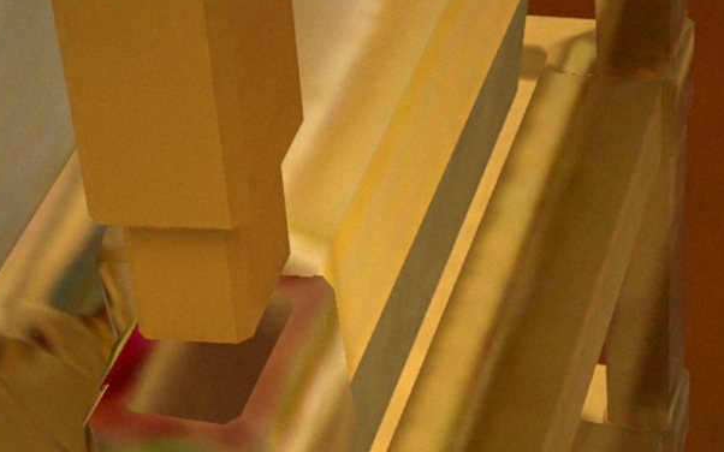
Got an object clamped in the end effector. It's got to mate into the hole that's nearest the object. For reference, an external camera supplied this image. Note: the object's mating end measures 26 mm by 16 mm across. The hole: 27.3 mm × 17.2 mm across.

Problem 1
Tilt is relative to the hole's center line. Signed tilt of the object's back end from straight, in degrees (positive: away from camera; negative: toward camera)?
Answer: +9°
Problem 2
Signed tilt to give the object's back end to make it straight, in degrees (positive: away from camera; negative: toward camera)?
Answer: -9°
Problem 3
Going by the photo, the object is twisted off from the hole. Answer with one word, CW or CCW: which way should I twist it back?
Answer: CW
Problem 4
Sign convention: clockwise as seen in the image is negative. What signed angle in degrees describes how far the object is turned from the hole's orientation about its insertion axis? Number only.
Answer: 7
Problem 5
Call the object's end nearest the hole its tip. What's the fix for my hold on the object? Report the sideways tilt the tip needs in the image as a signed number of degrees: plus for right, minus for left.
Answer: 4°
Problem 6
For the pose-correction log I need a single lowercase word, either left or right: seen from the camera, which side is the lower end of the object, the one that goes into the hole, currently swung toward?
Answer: left
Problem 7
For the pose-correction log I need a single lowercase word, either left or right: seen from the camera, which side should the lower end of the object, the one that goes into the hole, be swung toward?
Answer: right
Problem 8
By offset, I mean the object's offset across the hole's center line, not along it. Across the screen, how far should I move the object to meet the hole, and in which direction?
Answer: 2 mm to the left
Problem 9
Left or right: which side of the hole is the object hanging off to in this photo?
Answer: right
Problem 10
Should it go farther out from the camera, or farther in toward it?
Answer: Farther in toward the camera, 6 mm.
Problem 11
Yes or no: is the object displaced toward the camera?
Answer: No
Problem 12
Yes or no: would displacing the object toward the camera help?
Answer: Yes
